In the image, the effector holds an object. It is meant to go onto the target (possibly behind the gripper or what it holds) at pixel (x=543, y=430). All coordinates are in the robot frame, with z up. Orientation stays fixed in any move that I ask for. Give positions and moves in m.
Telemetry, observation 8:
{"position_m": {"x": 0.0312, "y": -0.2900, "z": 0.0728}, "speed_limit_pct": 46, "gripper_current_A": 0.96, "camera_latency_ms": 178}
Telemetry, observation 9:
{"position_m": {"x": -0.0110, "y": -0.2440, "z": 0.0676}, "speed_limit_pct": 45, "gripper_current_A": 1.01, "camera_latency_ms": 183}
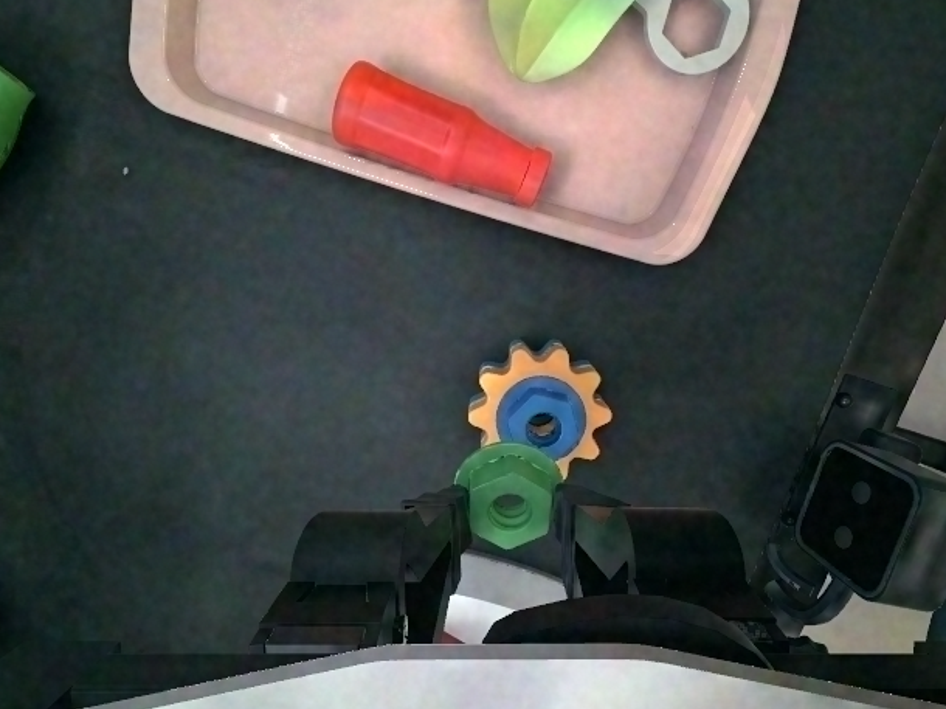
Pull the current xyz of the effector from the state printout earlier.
{"x": -0.0110, "y": -0.2440, "z": 0.0676}

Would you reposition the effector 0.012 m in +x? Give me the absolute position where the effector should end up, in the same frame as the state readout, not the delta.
{"x": 0.0010, "y": -0.2440, "z": 0.0676}
